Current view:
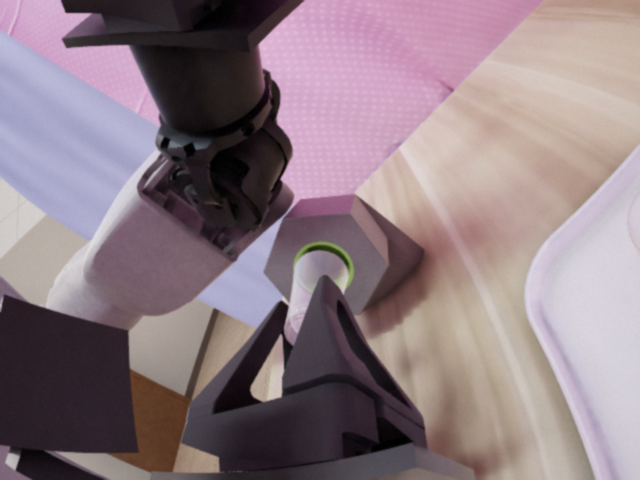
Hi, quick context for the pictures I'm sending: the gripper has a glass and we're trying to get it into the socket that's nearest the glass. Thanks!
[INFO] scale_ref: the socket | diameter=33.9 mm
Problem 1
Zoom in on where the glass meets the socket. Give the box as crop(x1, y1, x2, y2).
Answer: crop(280, 210, 390, 320)
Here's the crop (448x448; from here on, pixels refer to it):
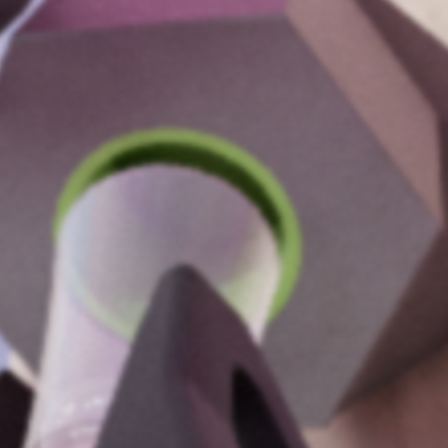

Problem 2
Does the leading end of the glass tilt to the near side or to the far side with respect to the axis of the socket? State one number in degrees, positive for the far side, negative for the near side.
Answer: -2.9

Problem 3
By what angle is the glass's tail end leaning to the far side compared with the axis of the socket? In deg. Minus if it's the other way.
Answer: 2.9

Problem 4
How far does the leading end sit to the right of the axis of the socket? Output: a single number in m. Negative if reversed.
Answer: -0.0003

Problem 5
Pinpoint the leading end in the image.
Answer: [166, 264]

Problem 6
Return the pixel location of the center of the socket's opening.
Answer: [175, 244]

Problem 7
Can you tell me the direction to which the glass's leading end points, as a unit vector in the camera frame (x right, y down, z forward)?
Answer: [0.11, -0.43, 0.90]

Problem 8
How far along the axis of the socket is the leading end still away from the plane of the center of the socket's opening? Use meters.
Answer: 0.0075 m

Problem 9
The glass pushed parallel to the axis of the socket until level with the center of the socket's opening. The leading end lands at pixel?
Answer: [175, 241]
